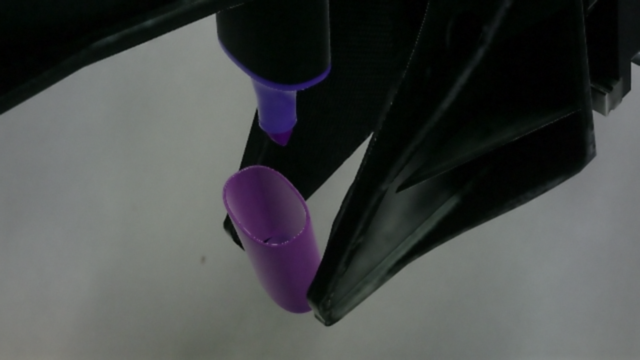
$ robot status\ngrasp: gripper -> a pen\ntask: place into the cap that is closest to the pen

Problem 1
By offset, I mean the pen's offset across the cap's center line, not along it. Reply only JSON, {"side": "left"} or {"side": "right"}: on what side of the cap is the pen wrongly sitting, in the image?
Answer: {"side": "right"}
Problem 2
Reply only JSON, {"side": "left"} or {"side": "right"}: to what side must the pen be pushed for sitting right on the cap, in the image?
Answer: {"side": "left"}
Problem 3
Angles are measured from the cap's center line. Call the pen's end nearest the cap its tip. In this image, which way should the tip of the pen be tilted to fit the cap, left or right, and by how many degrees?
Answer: Right, 10 degrees
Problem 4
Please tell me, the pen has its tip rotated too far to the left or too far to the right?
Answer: Too far to the left.
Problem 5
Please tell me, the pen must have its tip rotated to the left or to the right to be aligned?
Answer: To the right.
